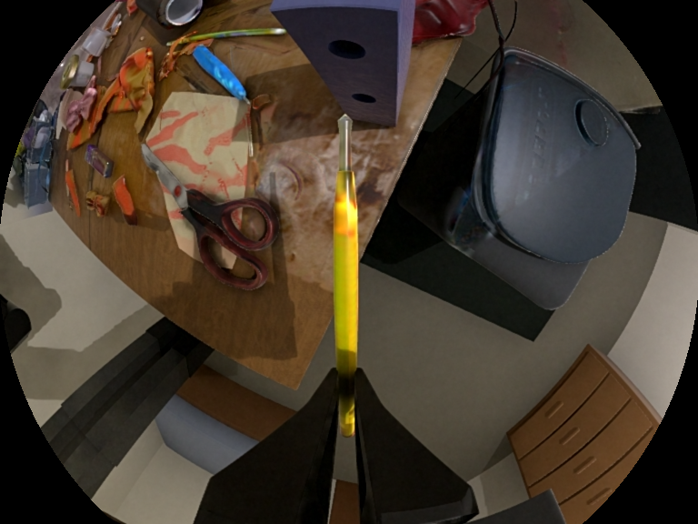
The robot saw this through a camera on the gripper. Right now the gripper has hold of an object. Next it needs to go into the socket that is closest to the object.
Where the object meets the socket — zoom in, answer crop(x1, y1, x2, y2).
crop(250, 0, 480, 230)
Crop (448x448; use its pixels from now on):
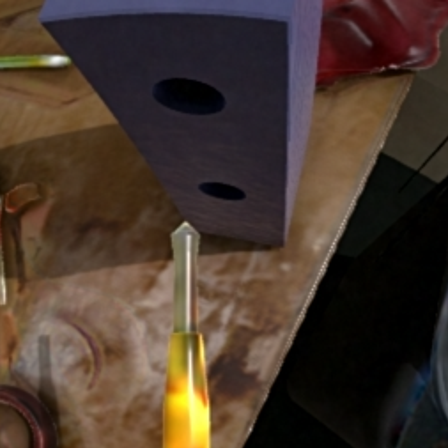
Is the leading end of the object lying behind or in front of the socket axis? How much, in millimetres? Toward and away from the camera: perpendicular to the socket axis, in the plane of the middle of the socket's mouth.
0 mm
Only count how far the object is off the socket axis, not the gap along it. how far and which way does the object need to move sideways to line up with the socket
4 mm left
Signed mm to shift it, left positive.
4 mm
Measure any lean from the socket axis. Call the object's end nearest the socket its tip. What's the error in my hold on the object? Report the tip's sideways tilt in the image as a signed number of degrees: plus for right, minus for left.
-12°
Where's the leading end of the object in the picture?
x=185, y=221
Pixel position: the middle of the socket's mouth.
x=188, y=97
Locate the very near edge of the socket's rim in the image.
x=192, y=79
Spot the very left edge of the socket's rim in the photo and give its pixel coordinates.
x=151, y=90
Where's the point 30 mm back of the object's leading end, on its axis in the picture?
x=186, y=405
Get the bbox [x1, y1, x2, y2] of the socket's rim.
[151, 78, 226, 115]
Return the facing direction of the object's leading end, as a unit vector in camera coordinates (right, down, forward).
[0.00, -0.94, -0.34]
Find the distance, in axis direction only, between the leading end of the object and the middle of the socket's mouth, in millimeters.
23 mm
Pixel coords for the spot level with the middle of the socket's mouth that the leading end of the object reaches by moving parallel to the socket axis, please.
x=215, y=103
